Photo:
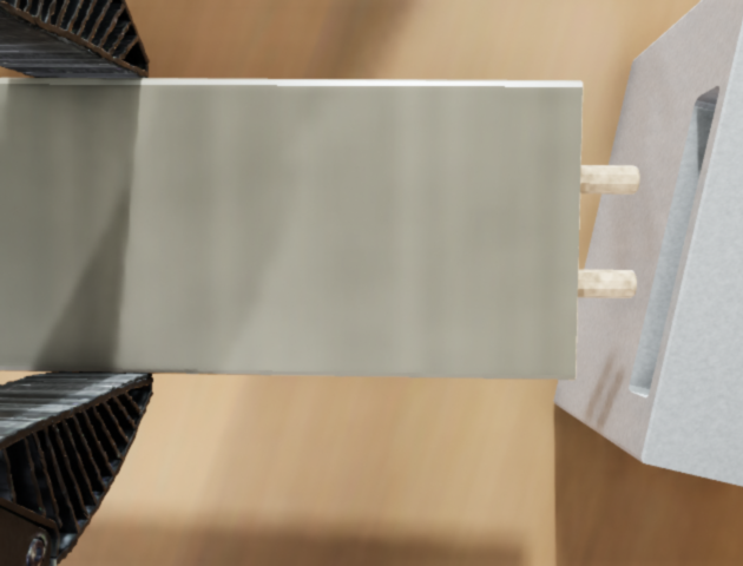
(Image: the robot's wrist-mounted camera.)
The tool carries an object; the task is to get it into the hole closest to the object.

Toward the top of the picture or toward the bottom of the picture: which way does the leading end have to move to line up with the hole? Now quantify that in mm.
down, 0.4 mm
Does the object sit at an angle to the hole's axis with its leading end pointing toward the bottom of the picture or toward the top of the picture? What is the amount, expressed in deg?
up, 13°
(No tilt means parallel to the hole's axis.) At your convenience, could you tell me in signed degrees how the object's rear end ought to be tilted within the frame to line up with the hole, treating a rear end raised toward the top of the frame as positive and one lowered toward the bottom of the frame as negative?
+13°
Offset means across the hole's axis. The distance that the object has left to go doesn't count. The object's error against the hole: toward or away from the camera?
Away
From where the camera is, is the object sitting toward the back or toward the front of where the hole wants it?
back
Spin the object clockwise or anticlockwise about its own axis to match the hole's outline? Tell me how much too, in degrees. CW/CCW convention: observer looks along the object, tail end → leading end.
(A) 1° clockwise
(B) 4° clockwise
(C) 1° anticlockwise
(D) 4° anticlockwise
D
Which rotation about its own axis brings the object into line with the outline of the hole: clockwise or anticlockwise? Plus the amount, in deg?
anticlockwise, 4°
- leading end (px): [635, 232]
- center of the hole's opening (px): [672, 242]
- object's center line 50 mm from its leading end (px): [399, 229]
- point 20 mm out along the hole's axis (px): [579, 220]
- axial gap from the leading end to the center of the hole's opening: 7.1 mm
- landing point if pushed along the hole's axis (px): [668, 239]
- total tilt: 13°
